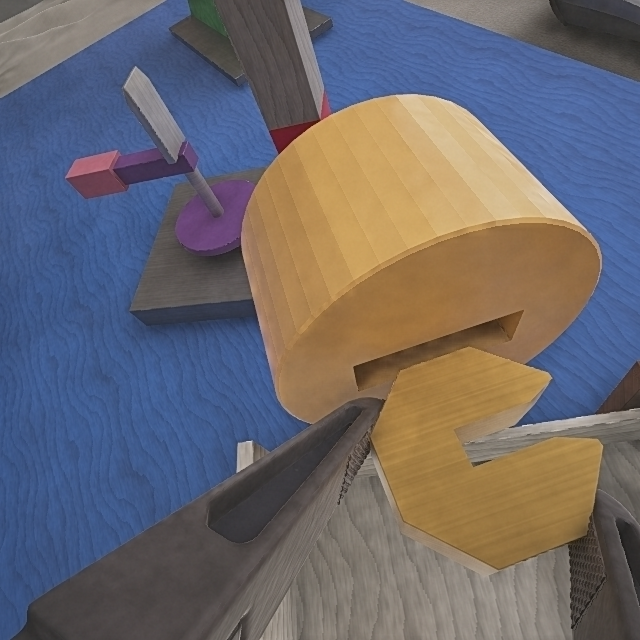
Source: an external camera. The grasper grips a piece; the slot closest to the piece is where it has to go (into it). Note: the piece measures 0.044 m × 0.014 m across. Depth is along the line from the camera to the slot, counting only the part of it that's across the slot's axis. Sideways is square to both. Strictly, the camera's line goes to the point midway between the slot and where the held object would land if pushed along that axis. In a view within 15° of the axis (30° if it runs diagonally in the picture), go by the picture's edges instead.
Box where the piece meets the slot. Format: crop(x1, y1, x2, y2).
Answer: crop(200, 220, 570, 590)
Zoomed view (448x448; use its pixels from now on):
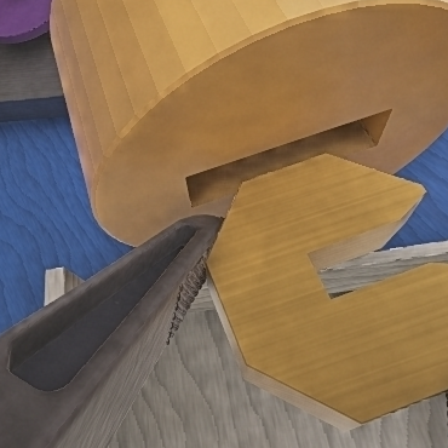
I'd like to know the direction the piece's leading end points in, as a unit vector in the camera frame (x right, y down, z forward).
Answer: [-0.30, -0.75, 0.59]
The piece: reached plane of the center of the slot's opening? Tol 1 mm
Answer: No
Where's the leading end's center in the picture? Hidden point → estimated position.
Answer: x=280, y=183
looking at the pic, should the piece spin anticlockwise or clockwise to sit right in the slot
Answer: anticlockwise
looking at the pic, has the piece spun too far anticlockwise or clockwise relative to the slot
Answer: clockwise
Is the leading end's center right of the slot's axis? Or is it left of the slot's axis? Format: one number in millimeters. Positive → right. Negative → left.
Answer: -3.4
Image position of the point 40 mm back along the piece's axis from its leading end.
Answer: x=390, y=382
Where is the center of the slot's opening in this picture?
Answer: x=287, y=160
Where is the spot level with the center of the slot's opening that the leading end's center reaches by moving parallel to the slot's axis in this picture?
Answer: x=272, y=166
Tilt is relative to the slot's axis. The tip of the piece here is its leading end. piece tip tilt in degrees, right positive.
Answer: -2
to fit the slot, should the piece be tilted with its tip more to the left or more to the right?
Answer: right
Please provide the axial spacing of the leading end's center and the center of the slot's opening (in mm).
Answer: 4.4 mm
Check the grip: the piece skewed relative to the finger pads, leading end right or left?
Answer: Left
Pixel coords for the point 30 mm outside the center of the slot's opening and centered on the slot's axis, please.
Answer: x=358, y=294
